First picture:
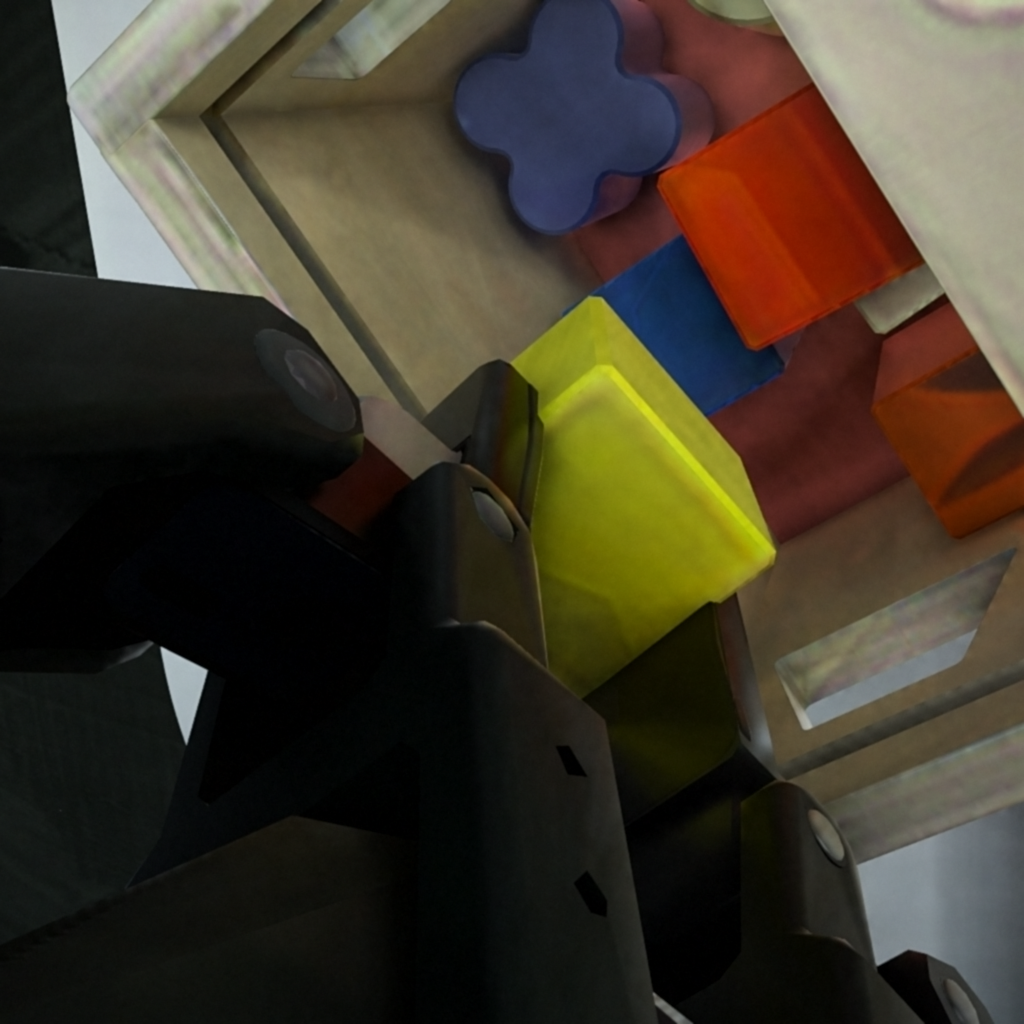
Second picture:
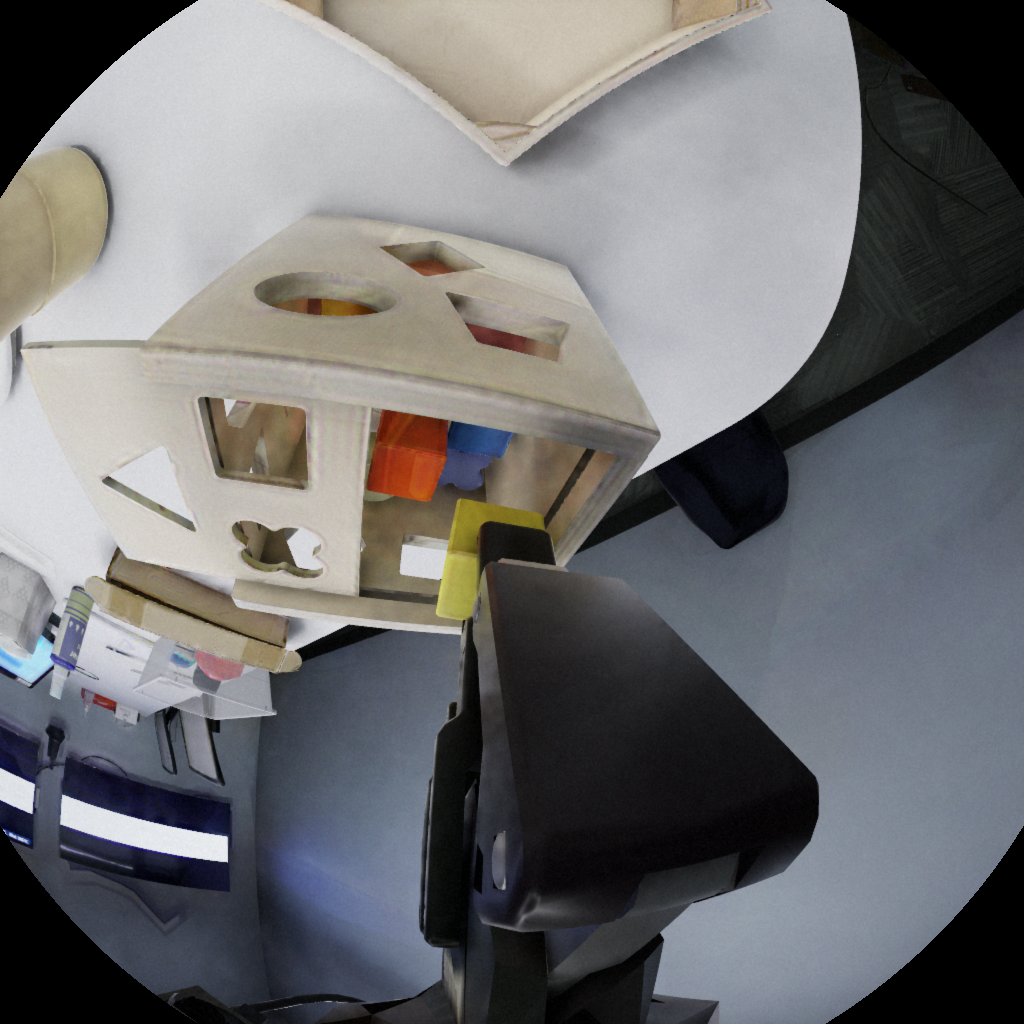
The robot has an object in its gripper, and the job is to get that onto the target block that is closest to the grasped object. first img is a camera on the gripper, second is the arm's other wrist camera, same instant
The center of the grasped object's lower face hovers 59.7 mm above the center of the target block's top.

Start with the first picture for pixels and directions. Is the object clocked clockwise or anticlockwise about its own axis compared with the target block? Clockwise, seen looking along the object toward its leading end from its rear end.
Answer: Anticlockwise

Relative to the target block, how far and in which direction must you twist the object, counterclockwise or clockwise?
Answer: Twist it 5.5° clockwise.

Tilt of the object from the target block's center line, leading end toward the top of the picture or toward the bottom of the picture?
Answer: Up

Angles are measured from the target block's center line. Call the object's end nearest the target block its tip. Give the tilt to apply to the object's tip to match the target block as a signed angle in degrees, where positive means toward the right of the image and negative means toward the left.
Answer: +16.3°

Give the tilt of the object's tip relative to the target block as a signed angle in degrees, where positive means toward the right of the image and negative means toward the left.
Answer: -16.3°

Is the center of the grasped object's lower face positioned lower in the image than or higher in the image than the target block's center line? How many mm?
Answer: 2.0 mm lower

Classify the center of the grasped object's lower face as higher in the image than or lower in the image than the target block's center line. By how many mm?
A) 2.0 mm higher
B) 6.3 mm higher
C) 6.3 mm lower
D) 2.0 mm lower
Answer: D

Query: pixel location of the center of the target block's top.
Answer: (669, 343)

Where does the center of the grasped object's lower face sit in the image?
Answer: (581, 450)

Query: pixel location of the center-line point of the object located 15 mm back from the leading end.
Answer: (584, 498)

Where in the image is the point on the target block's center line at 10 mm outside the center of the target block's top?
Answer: (658, 355)

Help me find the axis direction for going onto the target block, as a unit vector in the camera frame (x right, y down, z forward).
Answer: [0.31, -0.33, 0.89]

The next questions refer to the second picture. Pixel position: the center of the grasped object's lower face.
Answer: (492, 538)

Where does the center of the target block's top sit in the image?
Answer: (481, 431)

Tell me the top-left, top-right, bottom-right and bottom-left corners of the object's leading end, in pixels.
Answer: (457, 495), (544, 513), (522, 575), (445, 561)

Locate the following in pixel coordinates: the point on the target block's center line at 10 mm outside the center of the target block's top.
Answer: (482, 446)

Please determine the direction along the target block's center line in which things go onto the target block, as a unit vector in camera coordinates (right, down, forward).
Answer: [-0.09, -0.78, 0.61]

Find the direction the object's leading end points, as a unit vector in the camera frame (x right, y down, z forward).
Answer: [0.00, -0.58, 0.81]

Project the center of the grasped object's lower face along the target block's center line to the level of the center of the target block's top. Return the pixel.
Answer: (485, 429)

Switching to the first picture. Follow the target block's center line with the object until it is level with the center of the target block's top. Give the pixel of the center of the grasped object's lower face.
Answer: (670, 354)

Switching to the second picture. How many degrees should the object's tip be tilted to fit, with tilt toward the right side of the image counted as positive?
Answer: -5.0°

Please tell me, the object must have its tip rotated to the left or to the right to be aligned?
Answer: To the left.
